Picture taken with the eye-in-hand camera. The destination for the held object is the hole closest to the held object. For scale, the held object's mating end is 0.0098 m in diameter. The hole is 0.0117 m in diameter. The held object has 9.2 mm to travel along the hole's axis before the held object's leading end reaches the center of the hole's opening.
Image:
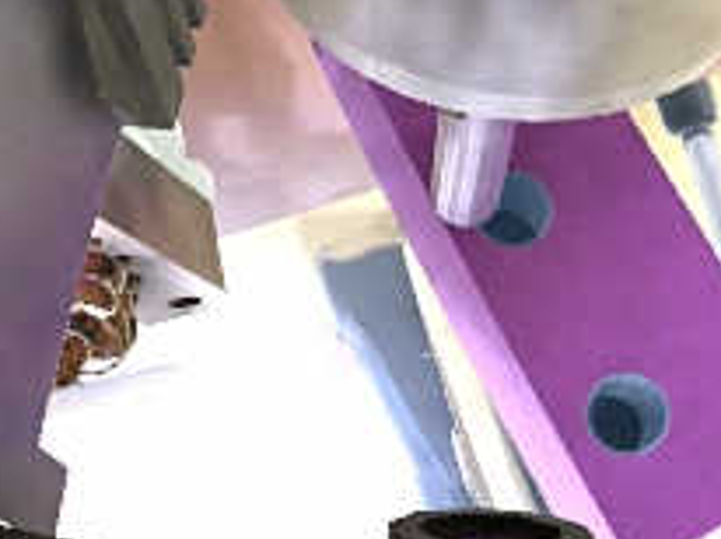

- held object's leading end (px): [464, 195]
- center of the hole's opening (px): [512, 209]
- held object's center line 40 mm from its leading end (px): [492, 35]
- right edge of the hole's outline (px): [549, 216]
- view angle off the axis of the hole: 21°
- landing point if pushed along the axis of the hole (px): [461, 217]
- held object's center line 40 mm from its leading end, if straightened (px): [483, 64]
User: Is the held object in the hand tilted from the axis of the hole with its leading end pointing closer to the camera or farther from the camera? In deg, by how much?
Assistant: closer, 6°
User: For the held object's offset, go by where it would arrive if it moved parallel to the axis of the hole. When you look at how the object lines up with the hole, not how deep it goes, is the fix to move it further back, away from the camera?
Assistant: Yes
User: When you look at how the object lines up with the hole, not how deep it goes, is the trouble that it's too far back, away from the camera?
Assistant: No
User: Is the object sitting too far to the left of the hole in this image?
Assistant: Yes
